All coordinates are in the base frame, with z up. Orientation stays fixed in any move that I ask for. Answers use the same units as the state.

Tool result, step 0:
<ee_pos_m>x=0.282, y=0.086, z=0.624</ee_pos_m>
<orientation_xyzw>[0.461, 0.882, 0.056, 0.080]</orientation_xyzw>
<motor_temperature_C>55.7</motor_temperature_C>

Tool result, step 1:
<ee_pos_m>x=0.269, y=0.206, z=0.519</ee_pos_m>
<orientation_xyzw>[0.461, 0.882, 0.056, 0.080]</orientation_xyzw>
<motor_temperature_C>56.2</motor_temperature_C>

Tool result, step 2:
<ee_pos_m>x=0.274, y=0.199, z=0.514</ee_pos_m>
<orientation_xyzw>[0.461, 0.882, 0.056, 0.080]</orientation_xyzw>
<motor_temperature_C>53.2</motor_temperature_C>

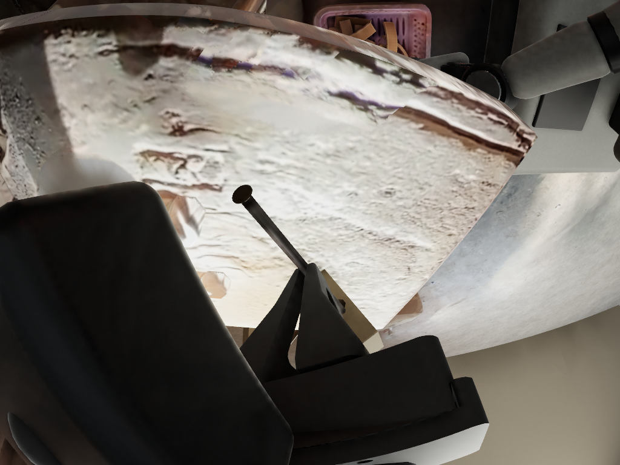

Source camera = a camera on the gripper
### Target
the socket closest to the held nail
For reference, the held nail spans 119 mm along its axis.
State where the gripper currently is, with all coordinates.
x=0.274, y=0.199, z=0.514

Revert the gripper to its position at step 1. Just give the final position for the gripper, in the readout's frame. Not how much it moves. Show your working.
Now at x=0.274, y=0.199, z=0.514
Move by x=-0.005, y=0.007, z=0.005
x: 0.274 - 0.005 = 0.269
y: 0.199 + 0.007 = 0.206
z: 0.514 + 0.005 = 0.519
So: x=0.269, y=0.206, z=0.519
